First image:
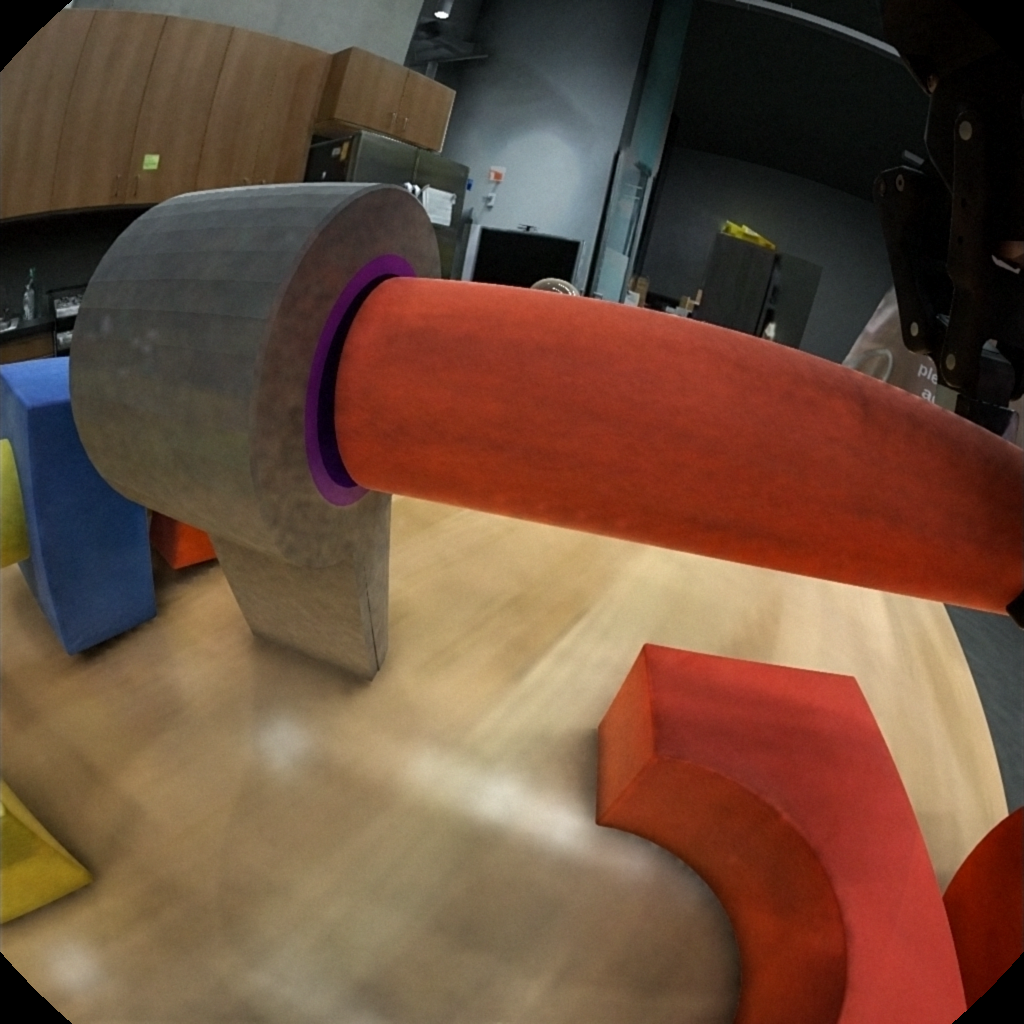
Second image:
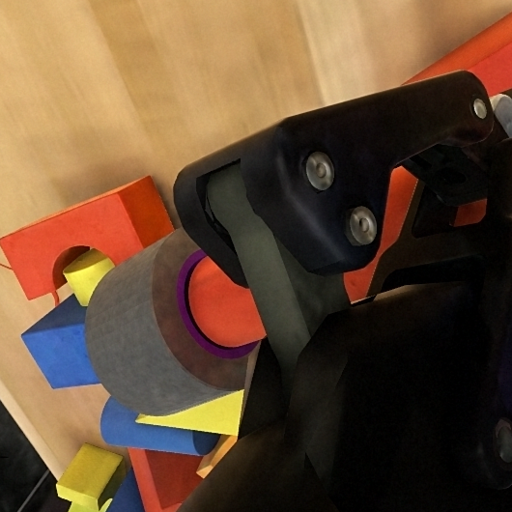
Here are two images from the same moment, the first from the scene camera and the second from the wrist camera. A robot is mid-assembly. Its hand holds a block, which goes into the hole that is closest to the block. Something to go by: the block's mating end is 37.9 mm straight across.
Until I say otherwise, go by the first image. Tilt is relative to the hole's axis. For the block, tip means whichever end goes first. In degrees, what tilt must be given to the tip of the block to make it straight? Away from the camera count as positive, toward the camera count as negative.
-2°
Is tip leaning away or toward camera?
away
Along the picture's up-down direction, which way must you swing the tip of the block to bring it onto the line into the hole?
Upward
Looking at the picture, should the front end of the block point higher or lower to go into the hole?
higher
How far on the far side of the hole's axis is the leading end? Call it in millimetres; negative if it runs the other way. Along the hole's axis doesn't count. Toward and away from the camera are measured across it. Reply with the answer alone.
0
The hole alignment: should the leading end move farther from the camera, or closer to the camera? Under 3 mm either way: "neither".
neither
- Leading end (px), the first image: (388, 383)
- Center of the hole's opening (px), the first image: (375, 381)
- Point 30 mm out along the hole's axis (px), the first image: (543, 420)
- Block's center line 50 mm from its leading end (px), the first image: (679, 434)
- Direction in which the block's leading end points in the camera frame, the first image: [-0.98, -0.19, 0.10]
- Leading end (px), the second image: (227, 298)
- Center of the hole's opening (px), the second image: (223, 301)
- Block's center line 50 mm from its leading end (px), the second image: (318, 263)
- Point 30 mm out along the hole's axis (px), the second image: (276, 275)
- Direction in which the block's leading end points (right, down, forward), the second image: [-0.74, 0.38, 0.55]
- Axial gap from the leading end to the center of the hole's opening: 2 mm
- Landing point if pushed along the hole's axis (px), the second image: (223, 300)
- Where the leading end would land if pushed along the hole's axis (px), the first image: (376, 381)
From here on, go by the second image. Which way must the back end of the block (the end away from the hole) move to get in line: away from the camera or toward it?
Away from the camera
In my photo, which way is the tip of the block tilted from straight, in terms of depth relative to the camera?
Away from the camera
